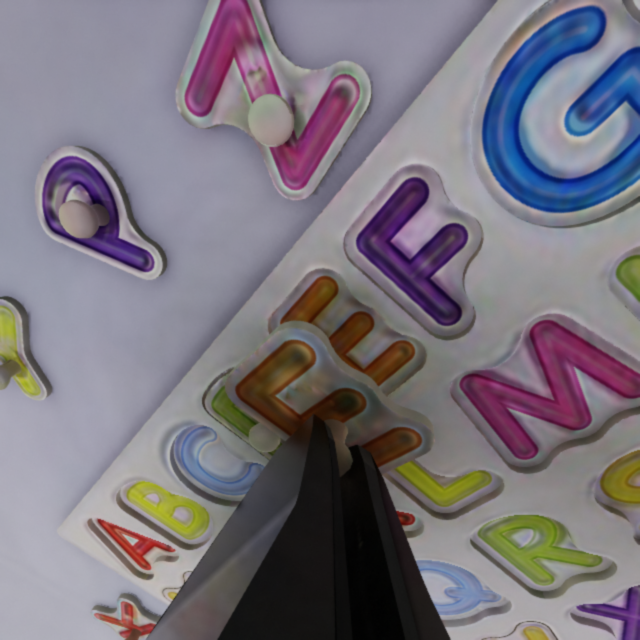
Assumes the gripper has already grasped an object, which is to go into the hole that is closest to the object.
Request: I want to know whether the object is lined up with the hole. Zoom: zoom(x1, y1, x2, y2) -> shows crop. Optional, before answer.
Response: zoom(150, 180, 510, 540)
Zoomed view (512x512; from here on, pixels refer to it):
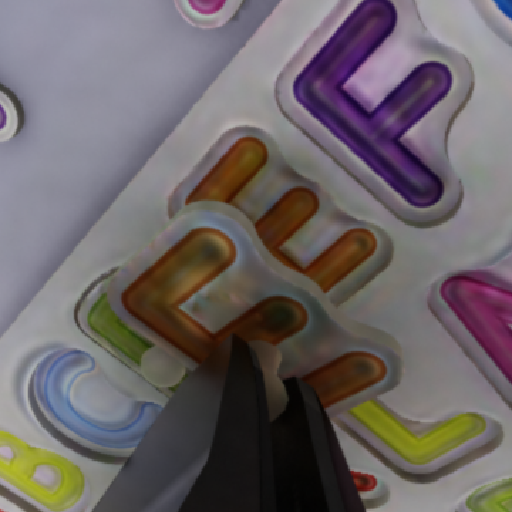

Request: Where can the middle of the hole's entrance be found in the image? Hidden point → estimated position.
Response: (277, 232)

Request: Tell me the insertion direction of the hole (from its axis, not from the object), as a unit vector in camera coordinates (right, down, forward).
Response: [0.18, -0.42, 0.89]

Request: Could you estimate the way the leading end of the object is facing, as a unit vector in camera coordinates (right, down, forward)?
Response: [0.20, -0.53, 0.82]

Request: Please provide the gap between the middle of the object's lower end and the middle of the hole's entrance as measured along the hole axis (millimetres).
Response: 31.4

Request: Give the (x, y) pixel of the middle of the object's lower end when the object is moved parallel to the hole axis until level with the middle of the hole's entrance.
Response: (277, 232)

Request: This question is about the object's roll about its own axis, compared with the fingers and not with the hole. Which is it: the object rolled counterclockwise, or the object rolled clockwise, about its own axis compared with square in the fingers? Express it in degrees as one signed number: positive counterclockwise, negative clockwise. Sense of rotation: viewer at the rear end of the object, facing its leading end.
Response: 2

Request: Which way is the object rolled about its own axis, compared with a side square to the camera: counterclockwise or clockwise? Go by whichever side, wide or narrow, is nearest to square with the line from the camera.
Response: Clockwise

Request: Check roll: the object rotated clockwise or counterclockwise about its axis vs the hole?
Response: Clockwise

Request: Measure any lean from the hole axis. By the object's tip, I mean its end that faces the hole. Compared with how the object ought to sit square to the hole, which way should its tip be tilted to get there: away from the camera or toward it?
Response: Away from the camera
